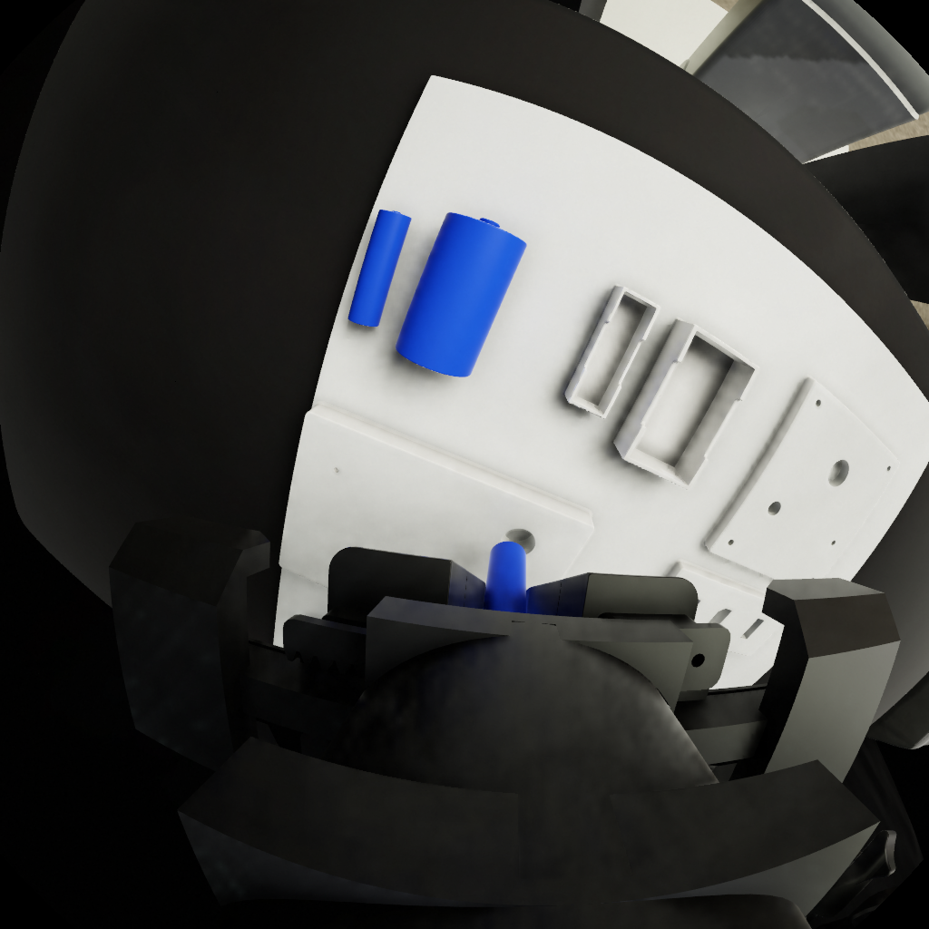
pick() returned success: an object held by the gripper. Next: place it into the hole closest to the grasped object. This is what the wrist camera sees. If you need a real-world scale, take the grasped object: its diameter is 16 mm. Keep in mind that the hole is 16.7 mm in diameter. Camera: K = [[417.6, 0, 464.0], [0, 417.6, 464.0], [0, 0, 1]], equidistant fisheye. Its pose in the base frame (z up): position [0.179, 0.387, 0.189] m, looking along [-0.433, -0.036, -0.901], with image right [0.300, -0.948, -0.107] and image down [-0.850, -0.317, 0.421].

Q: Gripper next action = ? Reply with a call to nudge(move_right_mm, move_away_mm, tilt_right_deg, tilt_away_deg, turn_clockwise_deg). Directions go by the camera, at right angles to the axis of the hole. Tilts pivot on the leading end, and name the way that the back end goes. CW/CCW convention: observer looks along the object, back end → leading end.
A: nudge(4.7, 8.6, 1, 2, 0)

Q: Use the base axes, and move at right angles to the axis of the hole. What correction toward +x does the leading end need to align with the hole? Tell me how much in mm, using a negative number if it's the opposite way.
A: -6.4

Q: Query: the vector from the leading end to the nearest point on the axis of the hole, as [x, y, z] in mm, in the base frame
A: [-6.4, -7.4, 0.0]

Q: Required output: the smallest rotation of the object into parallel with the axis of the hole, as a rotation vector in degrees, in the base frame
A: [2, -2, 0]

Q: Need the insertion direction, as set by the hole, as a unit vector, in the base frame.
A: [0.00, 0.00, -1.00]
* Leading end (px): (507, 555)
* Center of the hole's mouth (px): (518, 542)
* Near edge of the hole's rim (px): (518, 528)
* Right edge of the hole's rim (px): (535, 543)
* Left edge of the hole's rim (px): (501, 542)
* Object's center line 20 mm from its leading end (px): (506, 584)
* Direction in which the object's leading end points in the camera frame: [0.12, -0.38, 0.92]
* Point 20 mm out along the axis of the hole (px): (518, 568)
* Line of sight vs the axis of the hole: 36°
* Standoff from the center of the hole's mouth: 21.8 mm
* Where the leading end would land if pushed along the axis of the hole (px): (508, 528)
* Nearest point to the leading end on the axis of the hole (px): (518, 570)
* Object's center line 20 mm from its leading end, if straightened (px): (506, 585)
